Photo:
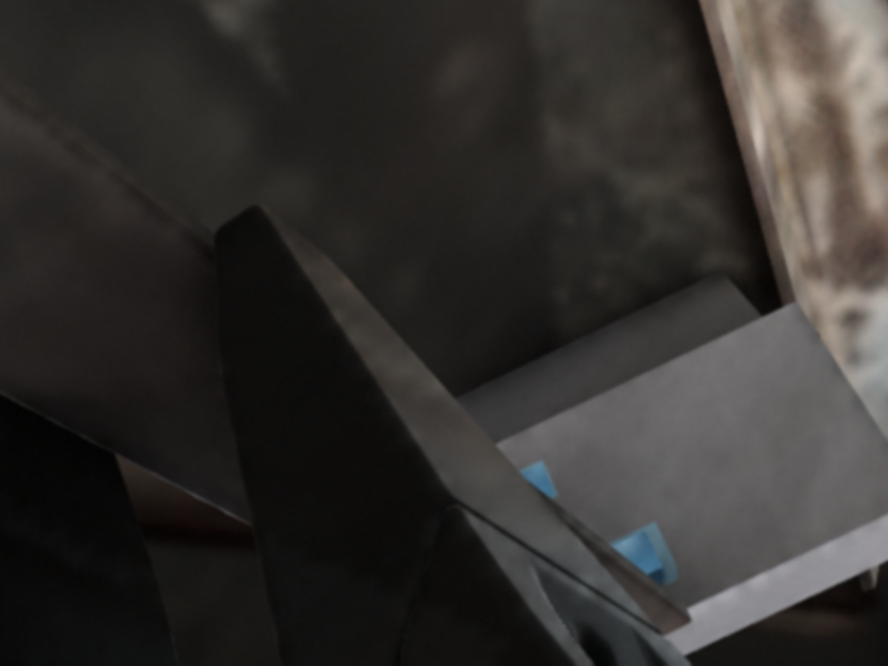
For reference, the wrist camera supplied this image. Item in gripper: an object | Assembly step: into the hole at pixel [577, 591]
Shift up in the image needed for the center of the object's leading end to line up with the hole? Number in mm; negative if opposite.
9.0
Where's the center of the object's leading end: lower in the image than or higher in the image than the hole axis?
lower
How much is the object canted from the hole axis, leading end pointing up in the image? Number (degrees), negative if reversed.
-5
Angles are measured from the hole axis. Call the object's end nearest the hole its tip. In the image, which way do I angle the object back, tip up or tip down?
Tip up
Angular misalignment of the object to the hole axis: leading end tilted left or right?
right
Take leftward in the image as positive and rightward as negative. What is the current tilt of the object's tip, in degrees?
-13°
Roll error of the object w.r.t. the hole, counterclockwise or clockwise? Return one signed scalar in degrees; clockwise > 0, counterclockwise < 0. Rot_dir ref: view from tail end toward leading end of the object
0
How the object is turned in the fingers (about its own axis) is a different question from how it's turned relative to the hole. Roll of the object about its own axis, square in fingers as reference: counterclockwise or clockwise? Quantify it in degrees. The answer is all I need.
1° counterclockwise
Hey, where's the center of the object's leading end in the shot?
(624, 649)
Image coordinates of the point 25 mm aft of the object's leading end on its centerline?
(535, 589)
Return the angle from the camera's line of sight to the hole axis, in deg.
16
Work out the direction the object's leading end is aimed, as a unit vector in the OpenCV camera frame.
[0.50, 0.56, 0.66]
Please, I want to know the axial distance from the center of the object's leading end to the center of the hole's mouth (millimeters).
7.5
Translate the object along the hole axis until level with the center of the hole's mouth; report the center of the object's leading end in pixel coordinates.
(633, 661)
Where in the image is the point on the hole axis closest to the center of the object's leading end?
(566, 578)
